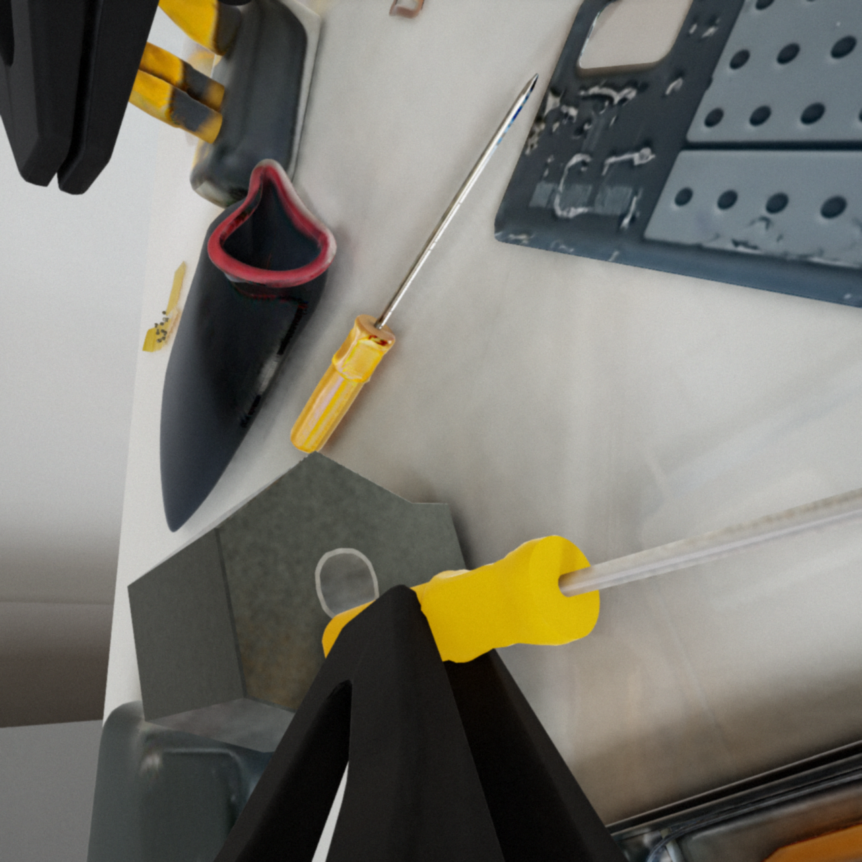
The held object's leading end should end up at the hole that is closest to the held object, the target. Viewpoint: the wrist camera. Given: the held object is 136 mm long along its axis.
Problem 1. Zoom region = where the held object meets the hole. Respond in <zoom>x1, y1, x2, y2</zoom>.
<zoom>80, 370, 550, 840</zoom>
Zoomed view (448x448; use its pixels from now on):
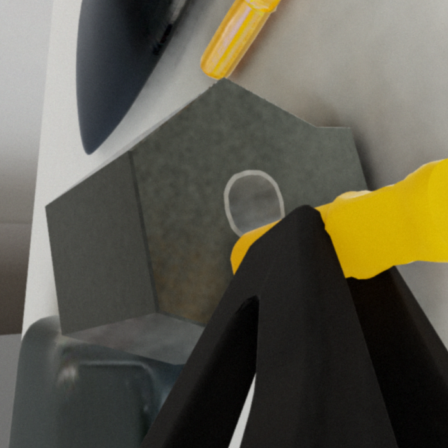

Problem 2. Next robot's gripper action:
Tilt the held object's tail end 4° away from the camera, pivoting on its leading end. Move the held object 11 mm up in the image and 14 mm away from the camera. Then slide it straight in.
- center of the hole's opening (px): (255, 205)
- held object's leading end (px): (253, 262)
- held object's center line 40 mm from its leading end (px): (401, 222)
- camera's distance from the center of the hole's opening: 13.6 cm
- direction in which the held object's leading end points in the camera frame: [-0.60, 0.38, 0.70]
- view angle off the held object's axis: 31°
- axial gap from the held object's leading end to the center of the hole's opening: 13 mm
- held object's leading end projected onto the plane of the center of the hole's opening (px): (215, 273)
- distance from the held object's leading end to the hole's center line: 18 mm
